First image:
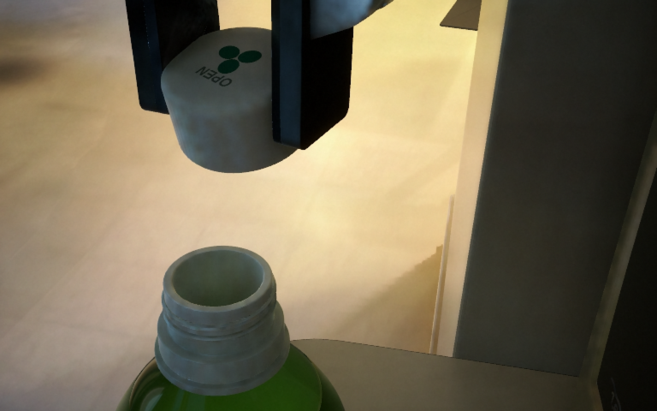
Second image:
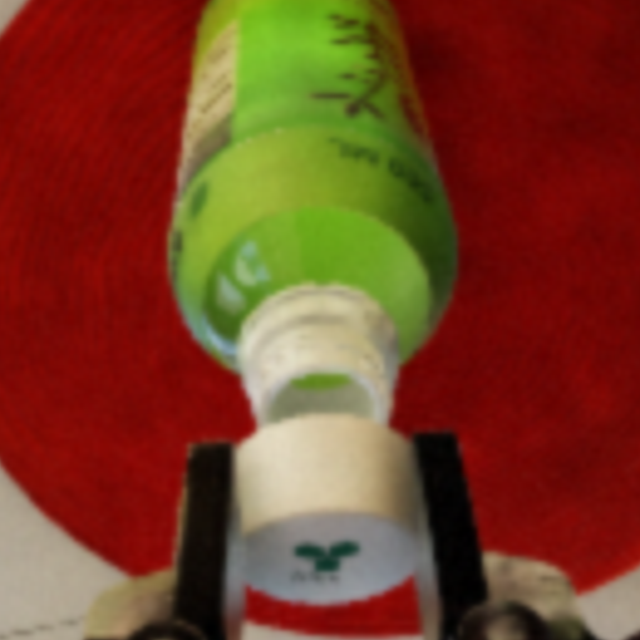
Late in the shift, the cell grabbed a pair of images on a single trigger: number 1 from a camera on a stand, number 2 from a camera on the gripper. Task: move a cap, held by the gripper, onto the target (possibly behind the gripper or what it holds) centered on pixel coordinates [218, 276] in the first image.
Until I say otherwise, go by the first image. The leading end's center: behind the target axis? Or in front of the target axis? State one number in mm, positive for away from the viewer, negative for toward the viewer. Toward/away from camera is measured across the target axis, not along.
12.3
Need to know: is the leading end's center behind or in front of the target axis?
behind
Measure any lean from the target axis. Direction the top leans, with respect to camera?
Toward the camera.
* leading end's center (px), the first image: (246, 129)
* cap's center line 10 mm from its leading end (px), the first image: (237, 93)
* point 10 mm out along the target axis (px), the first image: (215, 240)
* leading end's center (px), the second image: (323, 466)
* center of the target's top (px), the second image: (322, 417)
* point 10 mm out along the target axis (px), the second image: (324, 451)
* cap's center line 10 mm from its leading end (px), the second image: (325, 520)
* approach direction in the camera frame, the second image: [0.02, -0.57, 0.82]
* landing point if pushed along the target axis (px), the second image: (316, 353)
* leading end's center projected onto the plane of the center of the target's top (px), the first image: (250, 243)
